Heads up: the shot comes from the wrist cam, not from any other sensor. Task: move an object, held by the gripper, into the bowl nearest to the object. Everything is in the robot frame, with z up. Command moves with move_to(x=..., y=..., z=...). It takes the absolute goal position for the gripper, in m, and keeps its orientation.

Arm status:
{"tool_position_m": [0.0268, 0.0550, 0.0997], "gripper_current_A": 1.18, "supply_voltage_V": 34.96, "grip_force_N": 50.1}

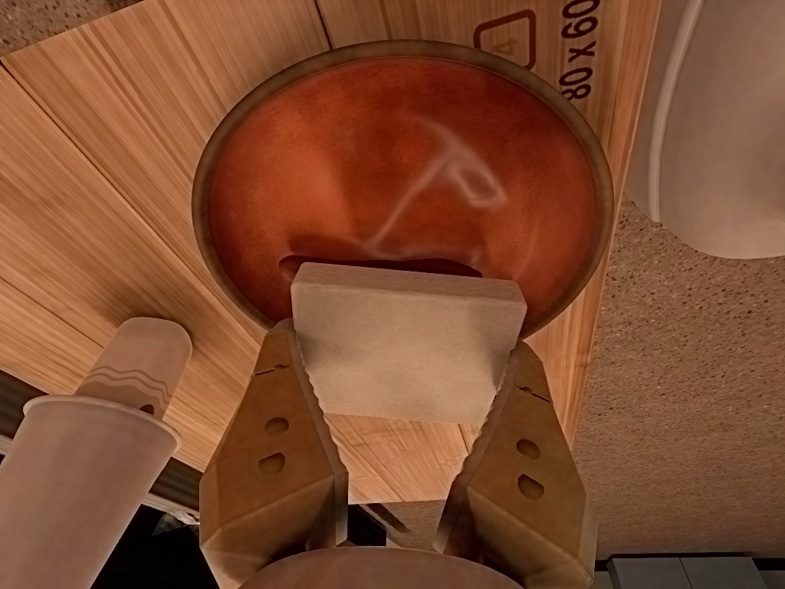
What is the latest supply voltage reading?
34.96 V

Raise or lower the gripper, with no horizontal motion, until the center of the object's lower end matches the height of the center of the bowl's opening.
move_to(x=0.0268, y=0.0550, z=0.0638)
